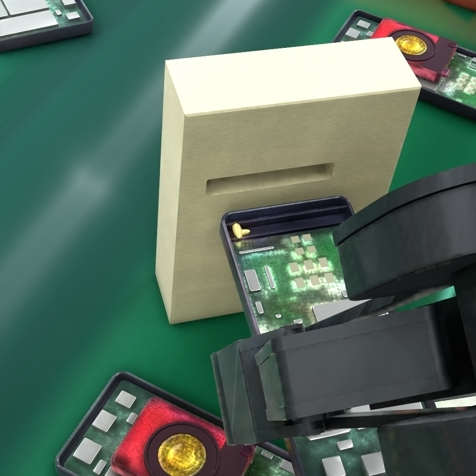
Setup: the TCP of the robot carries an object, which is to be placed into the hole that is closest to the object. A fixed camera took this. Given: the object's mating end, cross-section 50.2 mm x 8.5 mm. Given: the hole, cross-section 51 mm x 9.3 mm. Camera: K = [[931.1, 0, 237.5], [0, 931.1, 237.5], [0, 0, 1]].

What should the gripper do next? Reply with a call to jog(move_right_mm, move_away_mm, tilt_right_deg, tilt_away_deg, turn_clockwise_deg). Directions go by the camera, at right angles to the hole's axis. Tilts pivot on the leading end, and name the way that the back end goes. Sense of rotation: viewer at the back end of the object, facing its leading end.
jog(0.4, -0.4, 2, -3, 1)
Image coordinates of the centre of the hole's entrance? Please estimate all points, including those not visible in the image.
[270, 179]
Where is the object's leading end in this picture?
[282, 209]
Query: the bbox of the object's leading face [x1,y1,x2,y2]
[220, 193, 341, 224]
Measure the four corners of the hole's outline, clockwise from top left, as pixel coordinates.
[206, 179], [335, 162], [331, 178], [205, 196]
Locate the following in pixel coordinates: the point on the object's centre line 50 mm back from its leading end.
[324, 322]
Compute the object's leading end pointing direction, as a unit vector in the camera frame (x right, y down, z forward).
[-0.26, -0.79, 0.55]
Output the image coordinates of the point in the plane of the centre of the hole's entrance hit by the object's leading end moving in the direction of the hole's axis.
[269, 180]
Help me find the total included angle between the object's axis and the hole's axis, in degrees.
3.8 degrees
